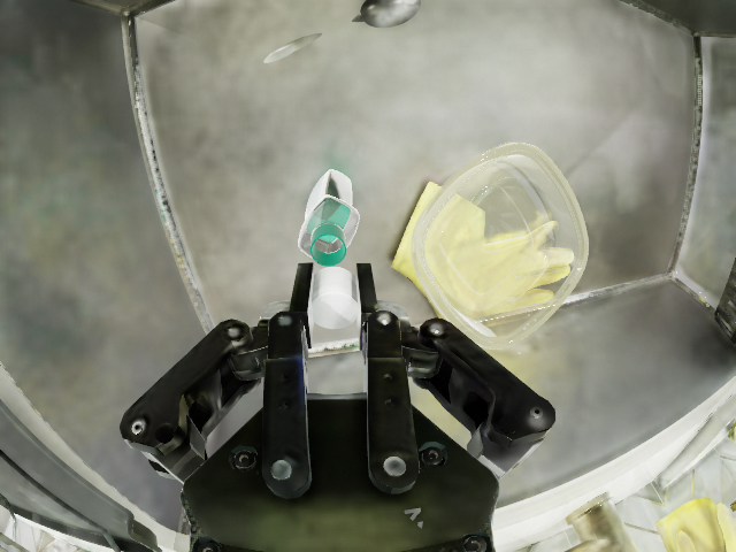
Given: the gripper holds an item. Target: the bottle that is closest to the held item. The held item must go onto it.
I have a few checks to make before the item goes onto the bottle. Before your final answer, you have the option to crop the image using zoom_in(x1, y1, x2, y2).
zoom_in(270, 200, 410, 340)
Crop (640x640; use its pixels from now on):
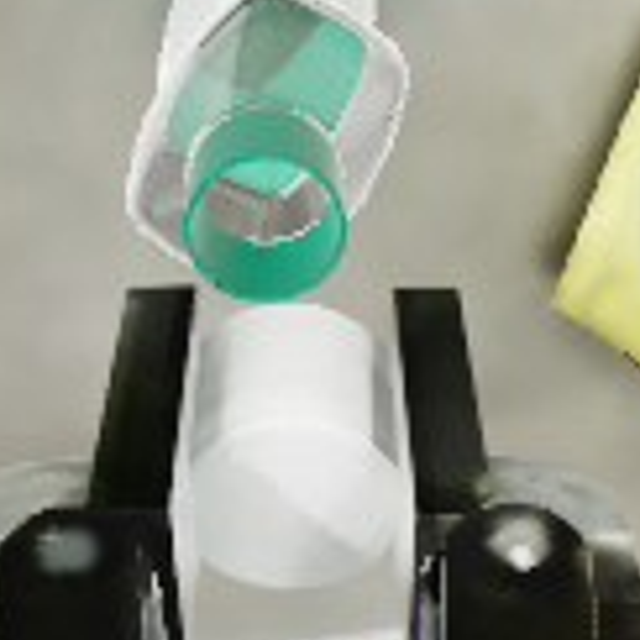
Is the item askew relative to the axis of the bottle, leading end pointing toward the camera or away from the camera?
Toward
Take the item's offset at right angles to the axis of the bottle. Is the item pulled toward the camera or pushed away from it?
pushed
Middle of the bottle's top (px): (265,230)
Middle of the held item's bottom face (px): (288,390)
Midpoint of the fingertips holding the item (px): (289,378)
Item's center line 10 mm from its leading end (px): (290,452)
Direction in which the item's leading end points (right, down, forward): [-0.10, -0.60, 0.79]
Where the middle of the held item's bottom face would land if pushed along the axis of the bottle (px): (283,264)
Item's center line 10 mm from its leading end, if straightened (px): (290,440)
